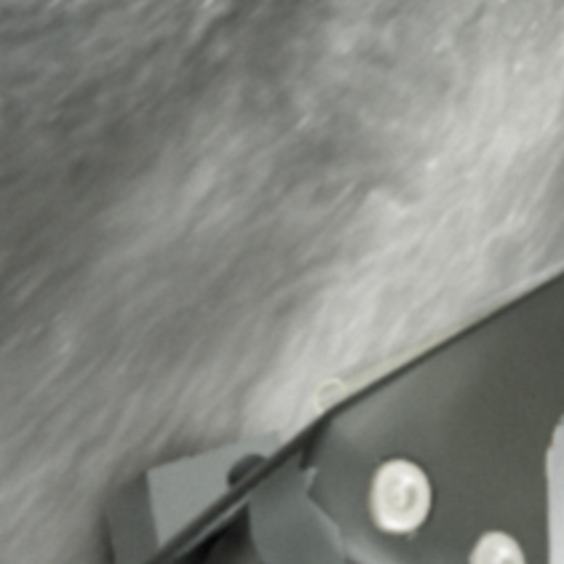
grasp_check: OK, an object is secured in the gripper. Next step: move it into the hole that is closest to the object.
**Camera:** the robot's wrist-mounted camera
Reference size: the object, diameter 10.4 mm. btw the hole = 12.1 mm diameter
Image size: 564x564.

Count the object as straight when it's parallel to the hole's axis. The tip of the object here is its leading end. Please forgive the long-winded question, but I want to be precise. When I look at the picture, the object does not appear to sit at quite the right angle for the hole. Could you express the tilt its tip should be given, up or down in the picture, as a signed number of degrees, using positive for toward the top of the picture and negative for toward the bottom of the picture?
-9°

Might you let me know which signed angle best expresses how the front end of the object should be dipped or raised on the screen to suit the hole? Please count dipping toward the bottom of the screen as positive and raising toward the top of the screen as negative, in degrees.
+9°

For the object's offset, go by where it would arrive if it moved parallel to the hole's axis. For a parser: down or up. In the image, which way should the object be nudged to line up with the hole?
down
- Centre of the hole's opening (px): (250, 476)
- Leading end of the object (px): (330, 398)
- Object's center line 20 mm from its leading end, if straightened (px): (364, 368)
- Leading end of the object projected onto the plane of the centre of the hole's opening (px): (274, 445)
